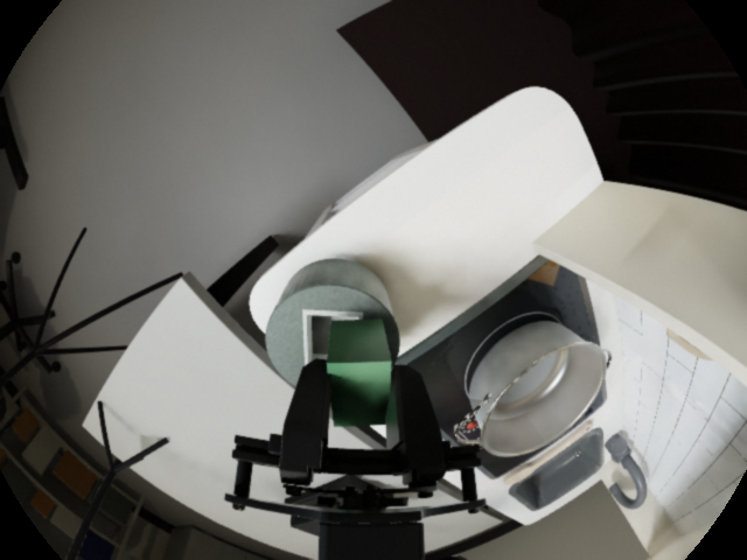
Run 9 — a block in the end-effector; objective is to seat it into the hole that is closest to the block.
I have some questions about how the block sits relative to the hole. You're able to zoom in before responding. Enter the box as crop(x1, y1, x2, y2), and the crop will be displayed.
crop(290, 250, 470, 430)
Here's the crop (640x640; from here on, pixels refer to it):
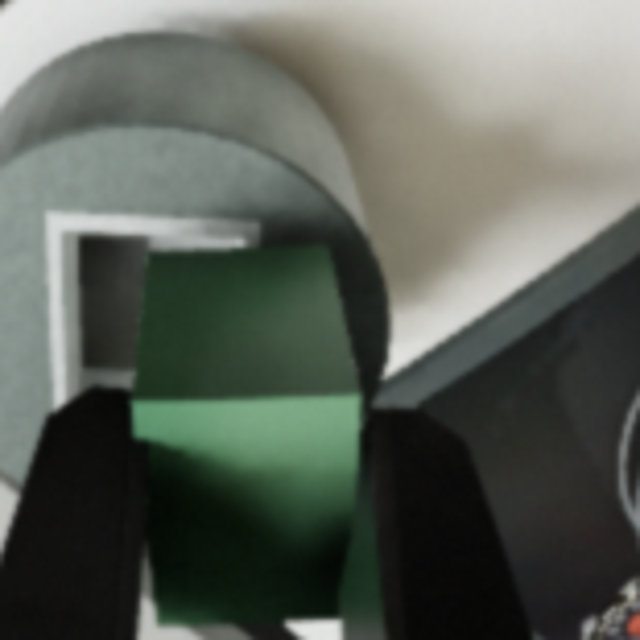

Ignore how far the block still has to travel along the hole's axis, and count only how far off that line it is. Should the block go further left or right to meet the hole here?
left

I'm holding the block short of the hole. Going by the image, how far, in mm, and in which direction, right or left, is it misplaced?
13.8 mm, right

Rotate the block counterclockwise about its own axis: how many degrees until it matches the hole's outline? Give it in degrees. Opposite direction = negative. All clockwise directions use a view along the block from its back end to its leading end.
-4

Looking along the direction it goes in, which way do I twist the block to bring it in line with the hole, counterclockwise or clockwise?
Twist it 4° clockwise.

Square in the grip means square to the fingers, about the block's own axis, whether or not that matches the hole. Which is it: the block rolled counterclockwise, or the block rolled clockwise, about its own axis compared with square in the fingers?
Counterclockwise

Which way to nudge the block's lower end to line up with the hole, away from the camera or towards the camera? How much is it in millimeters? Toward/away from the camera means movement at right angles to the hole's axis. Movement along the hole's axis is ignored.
1.1 mm away

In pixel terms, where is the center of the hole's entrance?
[150, 348]

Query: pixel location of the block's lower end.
[240, 359]

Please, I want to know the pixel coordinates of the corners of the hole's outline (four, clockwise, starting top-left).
[60, 230], [245, 238], [232, 449], [68, 442]

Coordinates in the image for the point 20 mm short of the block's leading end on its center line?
[245, 441]

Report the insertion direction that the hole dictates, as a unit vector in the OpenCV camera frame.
[-0.08, -0.35, 0.93]

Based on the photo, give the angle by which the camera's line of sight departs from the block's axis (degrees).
34

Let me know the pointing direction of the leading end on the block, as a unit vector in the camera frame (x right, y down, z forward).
[-0.08, -0.34, 0.94]

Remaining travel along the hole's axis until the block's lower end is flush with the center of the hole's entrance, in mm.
4.3 mm

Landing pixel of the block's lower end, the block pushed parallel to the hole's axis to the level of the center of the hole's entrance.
[239, 343]

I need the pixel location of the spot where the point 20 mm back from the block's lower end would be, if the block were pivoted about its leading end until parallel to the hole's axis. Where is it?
[246, 442]
